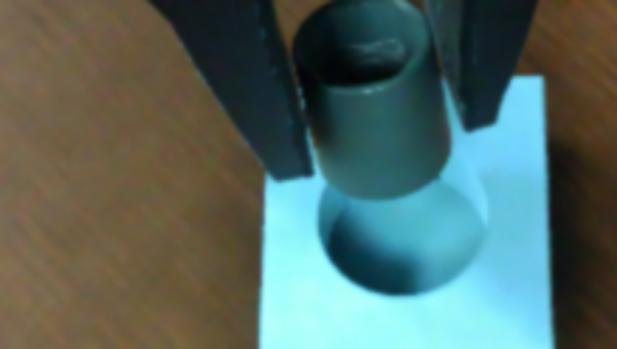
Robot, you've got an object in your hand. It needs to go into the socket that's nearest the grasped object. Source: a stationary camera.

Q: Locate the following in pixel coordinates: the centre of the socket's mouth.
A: [401, 215]
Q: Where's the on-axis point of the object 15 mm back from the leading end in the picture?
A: [366, 62]
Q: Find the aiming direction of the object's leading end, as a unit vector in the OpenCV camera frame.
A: [0.18, 0.62, 0.77]
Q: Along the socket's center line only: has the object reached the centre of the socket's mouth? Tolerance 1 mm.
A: no
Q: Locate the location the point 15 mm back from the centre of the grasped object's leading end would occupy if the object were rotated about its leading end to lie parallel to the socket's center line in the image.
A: [373, 91]
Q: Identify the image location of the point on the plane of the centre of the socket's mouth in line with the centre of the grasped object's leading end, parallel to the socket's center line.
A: [393, 199]
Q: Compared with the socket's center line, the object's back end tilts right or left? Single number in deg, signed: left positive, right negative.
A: 0.9
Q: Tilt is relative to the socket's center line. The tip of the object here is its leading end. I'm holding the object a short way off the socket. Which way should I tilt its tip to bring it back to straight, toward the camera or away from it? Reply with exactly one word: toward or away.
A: away
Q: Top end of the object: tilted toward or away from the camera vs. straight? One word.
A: away
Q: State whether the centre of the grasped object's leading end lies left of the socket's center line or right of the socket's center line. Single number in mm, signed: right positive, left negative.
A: -0.7
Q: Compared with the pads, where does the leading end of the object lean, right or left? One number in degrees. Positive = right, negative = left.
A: 1.8
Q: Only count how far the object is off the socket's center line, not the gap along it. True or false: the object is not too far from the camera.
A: False
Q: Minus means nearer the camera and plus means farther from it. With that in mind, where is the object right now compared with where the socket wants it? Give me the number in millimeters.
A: +2.4 mm
